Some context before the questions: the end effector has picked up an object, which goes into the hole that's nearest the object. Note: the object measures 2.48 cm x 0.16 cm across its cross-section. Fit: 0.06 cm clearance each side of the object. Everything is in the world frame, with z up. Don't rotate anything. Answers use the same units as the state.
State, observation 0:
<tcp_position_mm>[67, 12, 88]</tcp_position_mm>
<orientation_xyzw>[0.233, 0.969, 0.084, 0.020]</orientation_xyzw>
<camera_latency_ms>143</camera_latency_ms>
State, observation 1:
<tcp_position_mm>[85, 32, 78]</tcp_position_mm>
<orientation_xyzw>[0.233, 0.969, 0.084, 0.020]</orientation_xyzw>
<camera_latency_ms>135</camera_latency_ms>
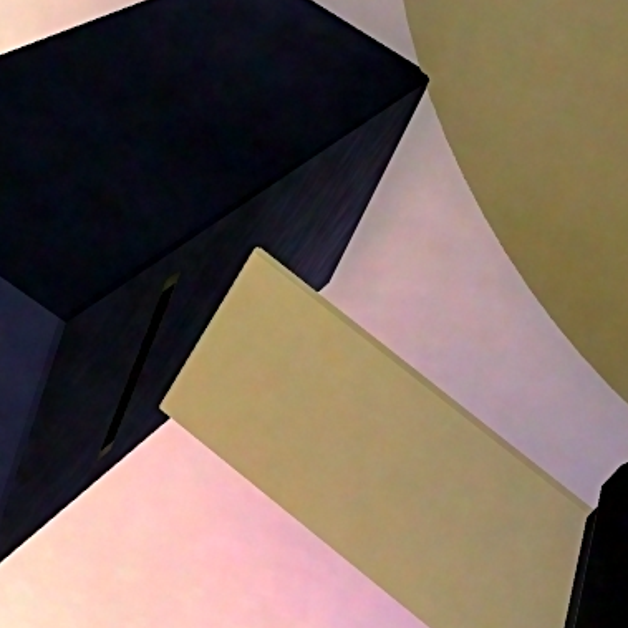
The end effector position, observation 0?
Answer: [67, 12, 88]
